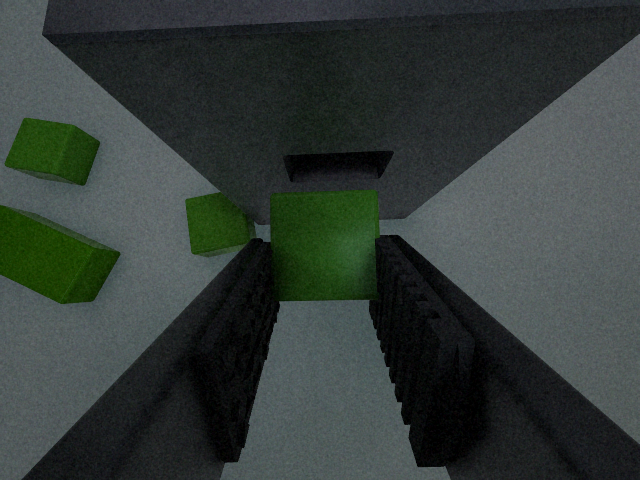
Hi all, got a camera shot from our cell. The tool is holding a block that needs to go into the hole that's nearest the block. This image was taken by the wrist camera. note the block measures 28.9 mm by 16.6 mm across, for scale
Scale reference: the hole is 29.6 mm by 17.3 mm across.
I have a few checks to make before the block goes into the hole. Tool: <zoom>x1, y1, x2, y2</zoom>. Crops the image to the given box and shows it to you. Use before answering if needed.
<zoom>220, 120, 450, 350</zoom>
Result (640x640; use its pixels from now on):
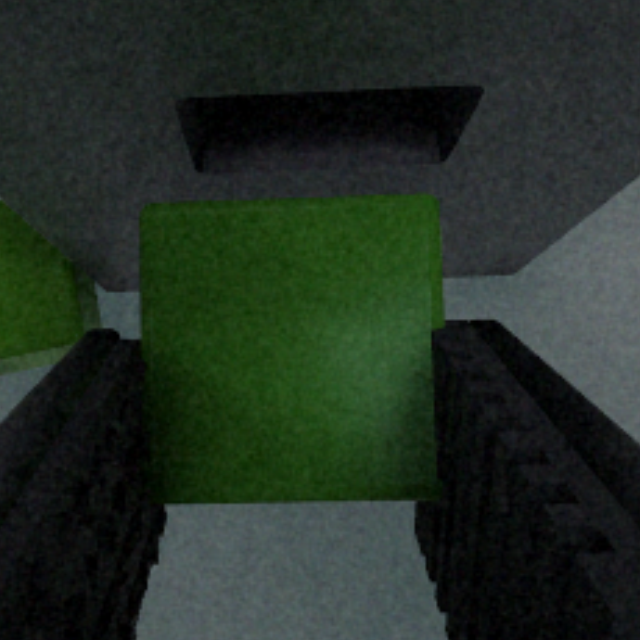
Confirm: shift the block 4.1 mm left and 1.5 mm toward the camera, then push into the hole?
No. That move goes the wrong way. Swing the block's tail end 6° toward the camera, pivoting on its leading end. Move the block 4.1 mm right and 1.5 mm toward the camera. Then push it straight in.
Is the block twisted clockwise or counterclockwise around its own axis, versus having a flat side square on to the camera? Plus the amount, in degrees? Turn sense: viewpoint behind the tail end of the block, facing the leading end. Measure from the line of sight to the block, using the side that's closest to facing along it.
1° counterclockwise
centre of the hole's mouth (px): (324, 134)
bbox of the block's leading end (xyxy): [135, 188, 442, 236]
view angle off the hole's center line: 64°
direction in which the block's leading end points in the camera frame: [-0.02, -1.00, 0.07]
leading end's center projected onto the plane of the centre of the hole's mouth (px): (286, 143)
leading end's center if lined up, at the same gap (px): (329, 208)
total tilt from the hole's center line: 6°
